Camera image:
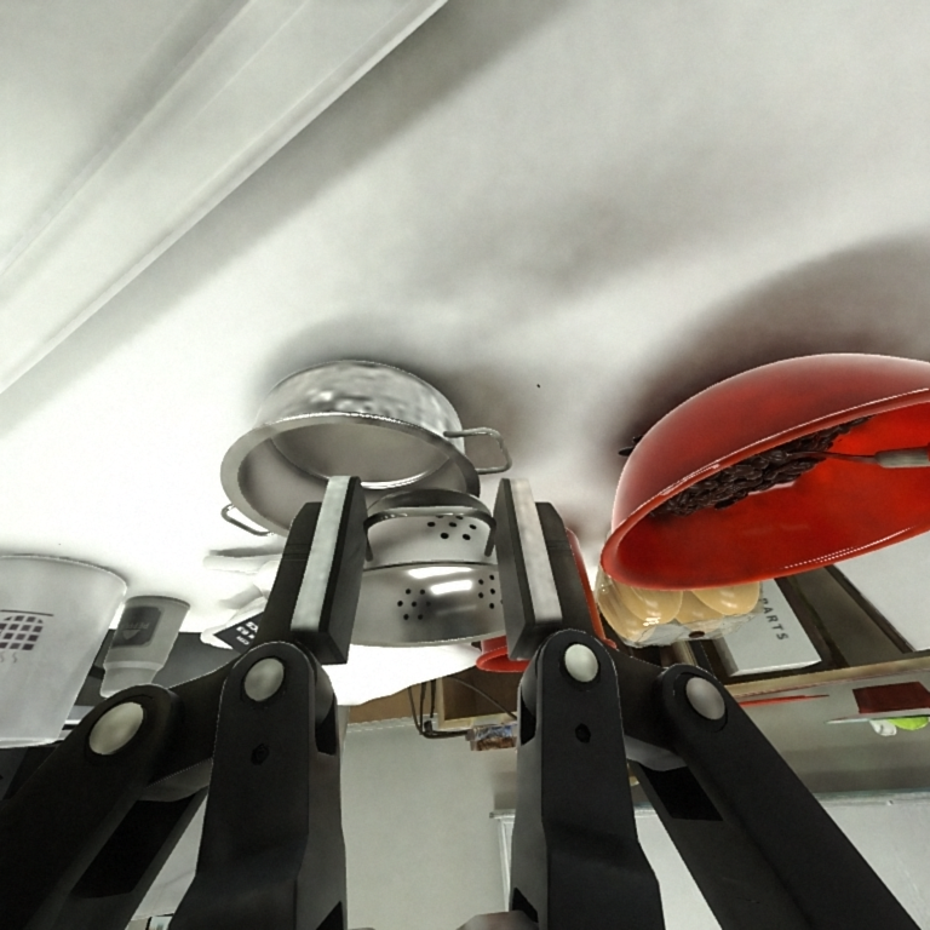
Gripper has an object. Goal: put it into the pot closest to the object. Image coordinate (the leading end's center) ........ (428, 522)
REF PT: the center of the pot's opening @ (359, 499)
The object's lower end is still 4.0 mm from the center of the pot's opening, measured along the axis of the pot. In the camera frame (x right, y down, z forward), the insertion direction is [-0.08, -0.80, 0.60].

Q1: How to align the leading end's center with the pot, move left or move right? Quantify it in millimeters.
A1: Left, 29 mm
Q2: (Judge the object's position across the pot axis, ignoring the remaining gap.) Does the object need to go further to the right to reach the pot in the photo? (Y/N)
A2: N
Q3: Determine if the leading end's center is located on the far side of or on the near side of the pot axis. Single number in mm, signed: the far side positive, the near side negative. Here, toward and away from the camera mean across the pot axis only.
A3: 12
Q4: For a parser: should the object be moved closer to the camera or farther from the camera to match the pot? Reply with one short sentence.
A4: It should be moved closer to the camera.
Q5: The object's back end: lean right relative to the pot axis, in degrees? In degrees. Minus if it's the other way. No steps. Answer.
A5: 0
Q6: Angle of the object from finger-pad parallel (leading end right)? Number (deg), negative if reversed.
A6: -1
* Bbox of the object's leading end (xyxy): [363, 487, 491, 549]
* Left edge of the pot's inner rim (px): (239, 497)
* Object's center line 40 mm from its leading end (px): (430, 615)
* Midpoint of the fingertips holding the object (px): (429, 498)
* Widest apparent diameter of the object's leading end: 128 px
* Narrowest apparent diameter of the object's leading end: 63 px
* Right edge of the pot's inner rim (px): (467, 502)
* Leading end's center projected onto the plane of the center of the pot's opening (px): (428, 514)
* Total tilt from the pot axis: 0°
